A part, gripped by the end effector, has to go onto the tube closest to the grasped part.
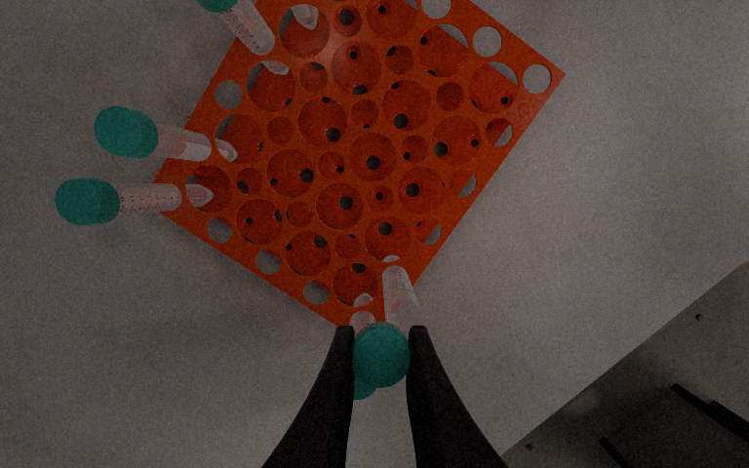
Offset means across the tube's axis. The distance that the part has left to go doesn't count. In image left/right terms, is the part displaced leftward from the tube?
Yes
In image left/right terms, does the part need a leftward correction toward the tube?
No
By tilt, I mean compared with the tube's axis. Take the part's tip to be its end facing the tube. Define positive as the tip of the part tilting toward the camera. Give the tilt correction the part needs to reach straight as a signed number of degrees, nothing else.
17
